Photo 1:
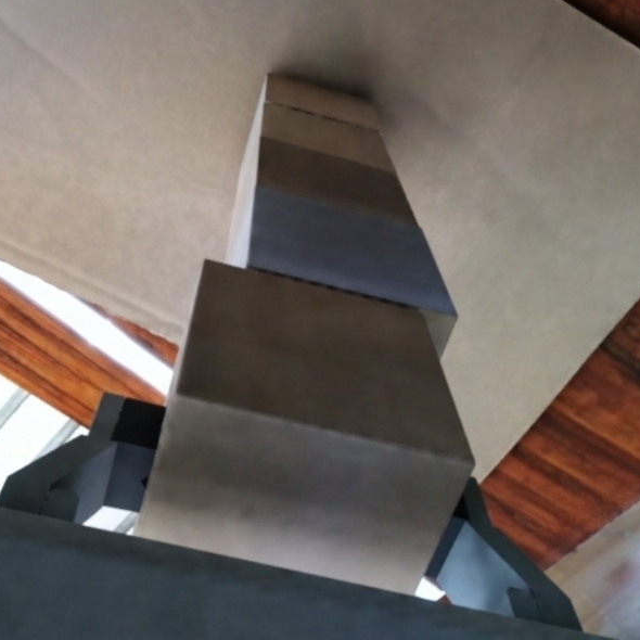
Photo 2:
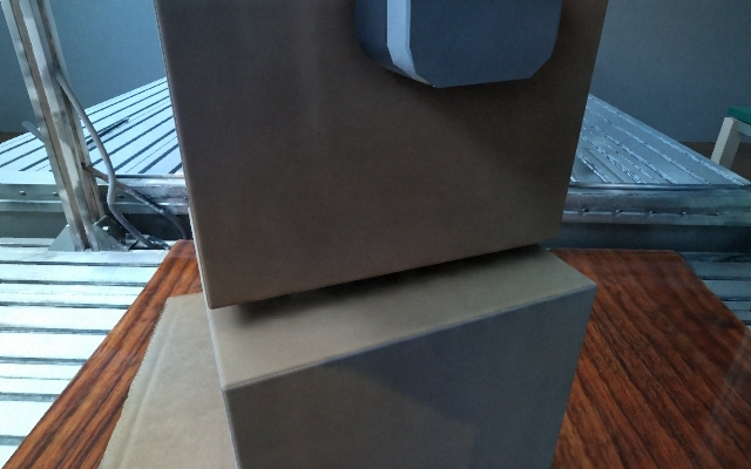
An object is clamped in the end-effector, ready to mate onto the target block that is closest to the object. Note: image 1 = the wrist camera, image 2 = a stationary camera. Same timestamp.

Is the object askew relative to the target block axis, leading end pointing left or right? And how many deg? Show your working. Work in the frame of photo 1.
Leading end at (283,381)
50 mm back along its center line: (285,515)
If it were straight, that would be at (283,518)
The difference has a component of 2.5 px right
At about 4.74 px/mm, that's 2.5 / 4.74 = 0.5 mm
Its tail end leans asin(0.5 / 50) = 1° that way, so its leading end points left
=> 1° left

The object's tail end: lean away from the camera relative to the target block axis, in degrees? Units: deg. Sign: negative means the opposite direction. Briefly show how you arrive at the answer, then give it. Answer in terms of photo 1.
If it were straight, the object would be seen about 35° from end-on
It's seen about 34° from end-on
Its tail end leans 35 - 34 = 1° closer to the camera, so its leading end points farther from the camera
=> -1

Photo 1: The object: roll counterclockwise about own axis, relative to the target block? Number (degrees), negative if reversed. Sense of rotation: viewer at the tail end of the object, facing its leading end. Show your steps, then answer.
Across its leading end, its midline runs from (177,355) to (386,405)
Matched to the target block, that would run from (176,357) to (386,404)
So it's rolled about 1° clockwise
=> -1

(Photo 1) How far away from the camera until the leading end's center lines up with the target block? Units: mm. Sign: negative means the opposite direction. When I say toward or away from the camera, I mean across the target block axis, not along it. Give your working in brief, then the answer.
Photo 1: leading end at (283,381), target block at (321,384)
Photo 2: leading end at (346,201), target block at (363,238)
Let g be the gap along the axis, d the offset away from photo 1's camera, and s the offset to the right in photo 1
s ≈ -10.3 mm
In photo 1 it looks -1.6 mm out along the axis: 0.57 g + 0.82 d + 0.03 s = -1.6
In photo 2 it looks 7.8 mm out along the axis: 0.88 g - 0.3 d - 0.37 s = 7.8
Solving: g = 3.2 mm, d = -3.8 mm
=> +3.8

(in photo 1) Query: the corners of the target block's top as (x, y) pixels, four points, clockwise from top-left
(244,263), (460,316), (388,490), (193,447)

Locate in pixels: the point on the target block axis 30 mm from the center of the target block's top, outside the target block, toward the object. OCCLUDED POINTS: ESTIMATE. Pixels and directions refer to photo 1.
(327,457)

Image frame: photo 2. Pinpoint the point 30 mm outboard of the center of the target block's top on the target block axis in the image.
(362,76)

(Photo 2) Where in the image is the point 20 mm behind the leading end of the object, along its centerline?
(345,104)

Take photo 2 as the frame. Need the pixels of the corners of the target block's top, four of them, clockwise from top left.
(186,205), (429,169), (601,282), (219,391)

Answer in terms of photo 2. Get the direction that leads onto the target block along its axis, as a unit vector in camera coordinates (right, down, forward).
[0.00, 0.89, 0.47]

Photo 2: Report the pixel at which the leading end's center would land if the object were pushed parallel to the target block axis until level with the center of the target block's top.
(346,215)

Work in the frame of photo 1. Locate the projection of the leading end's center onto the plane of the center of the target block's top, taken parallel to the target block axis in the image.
(283,374)
